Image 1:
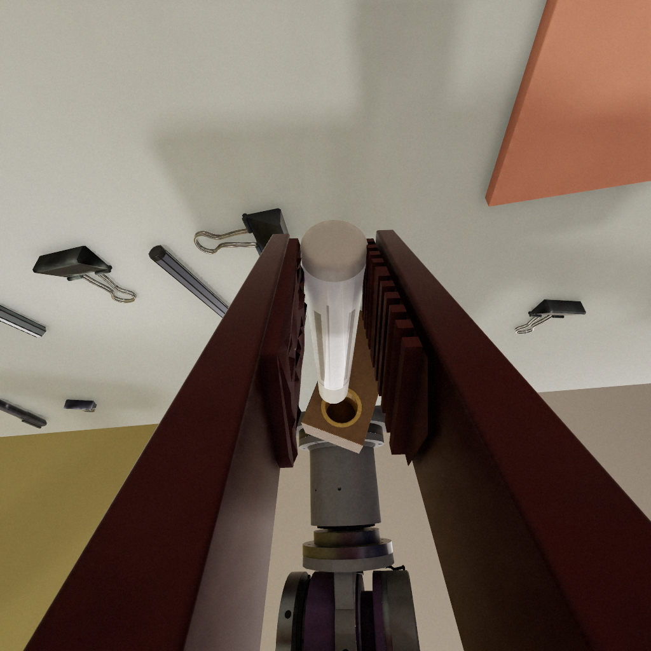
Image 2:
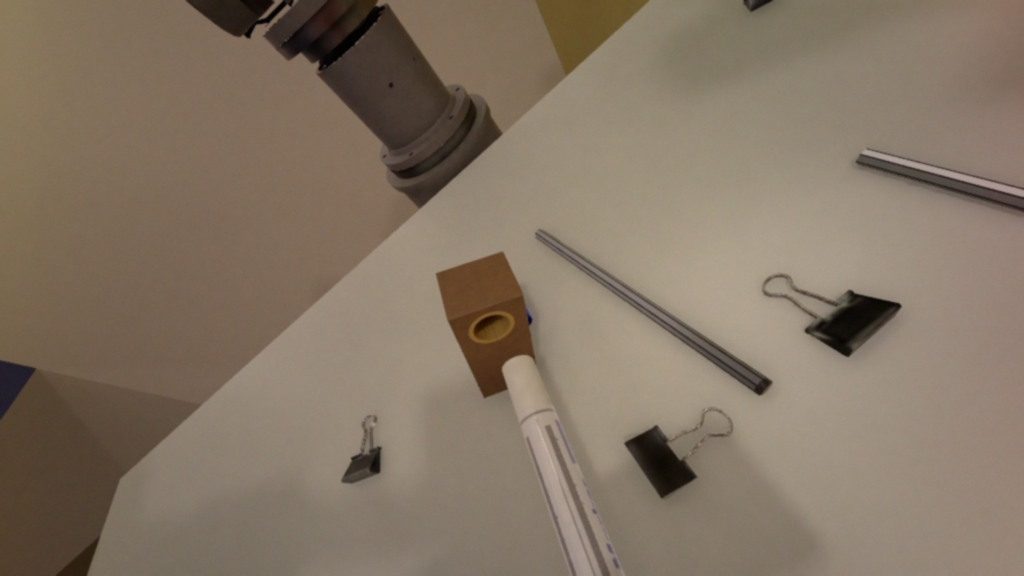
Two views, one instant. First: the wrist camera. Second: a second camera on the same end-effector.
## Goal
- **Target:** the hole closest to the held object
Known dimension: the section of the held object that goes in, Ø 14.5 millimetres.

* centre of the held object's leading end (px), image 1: (333, 389)
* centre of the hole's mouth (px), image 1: (341, 406)
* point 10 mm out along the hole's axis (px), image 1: (341, 401)
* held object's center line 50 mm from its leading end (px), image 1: (333, 349)
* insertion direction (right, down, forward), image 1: [0.02, 0.48, 0.88]
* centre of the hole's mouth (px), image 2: (492, 327)
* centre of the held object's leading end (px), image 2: (517, 364)
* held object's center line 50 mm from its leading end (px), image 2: (562, 484)
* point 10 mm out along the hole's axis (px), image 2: (497, 344)
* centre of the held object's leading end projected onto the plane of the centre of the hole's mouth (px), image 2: (502, 325)
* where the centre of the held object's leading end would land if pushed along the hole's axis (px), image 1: (333, 402)
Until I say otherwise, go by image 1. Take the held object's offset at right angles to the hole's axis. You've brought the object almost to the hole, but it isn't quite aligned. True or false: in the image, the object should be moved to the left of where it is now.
False
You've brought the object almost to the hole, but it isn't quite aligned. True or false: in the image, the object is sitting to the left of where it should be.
True
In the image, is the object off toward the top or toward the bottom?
Top
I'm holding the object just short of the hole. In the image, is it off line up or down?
up
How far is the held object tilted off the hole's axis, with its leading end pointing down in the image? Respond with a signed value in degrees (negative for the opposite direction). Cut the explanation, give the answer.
-1
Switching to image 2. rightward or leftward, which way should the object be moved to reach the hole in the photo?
leftward
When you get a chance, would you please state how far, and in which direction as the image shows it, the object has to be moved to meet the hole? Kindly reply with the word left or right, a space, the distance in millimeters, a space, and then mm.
left 5.0 mm
